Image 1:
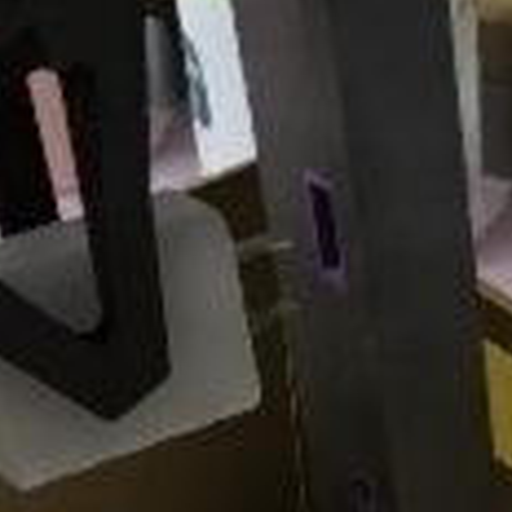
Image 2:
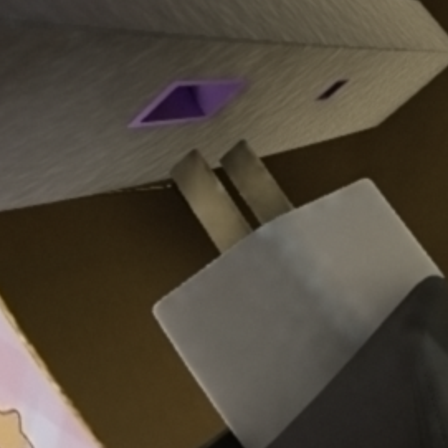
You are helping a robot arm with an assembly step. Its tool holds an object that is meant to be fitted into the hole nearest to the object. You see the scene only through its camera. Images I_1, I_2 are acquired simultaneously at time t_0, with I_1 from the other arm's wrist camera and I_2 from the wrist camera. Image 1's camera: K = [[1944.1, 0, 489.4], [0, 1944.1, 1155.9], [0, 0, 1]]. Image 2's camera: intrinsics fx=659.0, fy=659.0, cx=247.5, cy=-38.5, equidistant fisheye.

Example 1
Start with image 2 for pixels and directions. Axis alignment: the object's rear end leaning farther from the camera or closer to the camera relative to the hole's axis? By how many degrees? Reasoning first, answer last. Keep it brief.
If it were straight, the object would be seen about 76° from end-on
It's seen about 75° from end-on
Its rear end leans 76 - 75 = 1° closer to the camera, so its leading end points farther from the camera
So: closer, 1°

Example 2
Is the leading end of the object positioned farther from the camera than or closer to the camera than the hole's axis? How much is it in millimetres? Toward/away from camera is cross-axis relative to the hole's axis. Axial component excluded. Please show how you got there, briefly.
Image 2: leading end at (208, 154), hole at (193, 102)
Image 1: leading end at (291, 272), hole at (326, 233)
Let g be the gap along the axis, d the offset away from image 2's camera, and s the offset to the right in image 2
s ≈ -2.3 mm
In image 2 it looks 7.8 mm out along the axis: 0.95 g + 0.31 d = 7.8
In image 1 it looks 4.3 mm across the axis (down is positive): 0.6 d + 0.8 s = 4.3
Solving: g = 4.9 mm, d = 10.2 mm
So: farther, 10.2 mm

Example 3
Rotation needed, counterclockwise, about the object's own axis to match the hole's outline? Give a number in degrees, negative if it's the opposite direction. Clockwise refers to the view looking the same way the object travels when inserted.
-3

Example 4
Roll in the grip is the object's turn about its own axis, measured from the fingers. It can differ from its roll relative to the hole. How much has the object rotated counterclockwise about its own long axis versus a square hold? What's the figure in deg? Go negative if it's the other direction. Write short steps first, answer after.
Across its leading end, its midline runs from (196, 165) to (220, 142)
Square in the fingers, that would run from (194, 165) to (221, 142)
So it's rolled about 6° counterclockwise
So: 6

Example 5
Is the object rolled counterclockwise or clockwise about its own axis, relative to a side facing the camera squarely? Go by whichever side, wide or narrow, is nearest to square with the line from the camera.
counterclockwise
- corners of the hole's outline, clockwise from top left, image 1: (308, 180), (330, 192), (344, 285), (322, 272)
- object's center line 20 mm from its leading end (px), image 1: (195, 304)
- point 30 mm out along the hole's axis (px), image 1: (178, 283)
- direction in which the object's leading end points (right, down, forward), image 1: [0.84, -0.44, 0.33]
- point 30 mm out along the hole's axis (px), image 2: (316, 283)
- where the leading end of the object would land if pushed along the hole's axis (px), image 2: (191, 127)
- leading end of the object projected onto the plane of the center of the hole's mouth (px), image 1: (314, 264)

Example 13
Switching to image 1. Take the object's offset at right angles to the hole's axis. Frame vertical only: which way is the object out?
Toward the bottom

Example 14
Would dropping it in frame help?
No
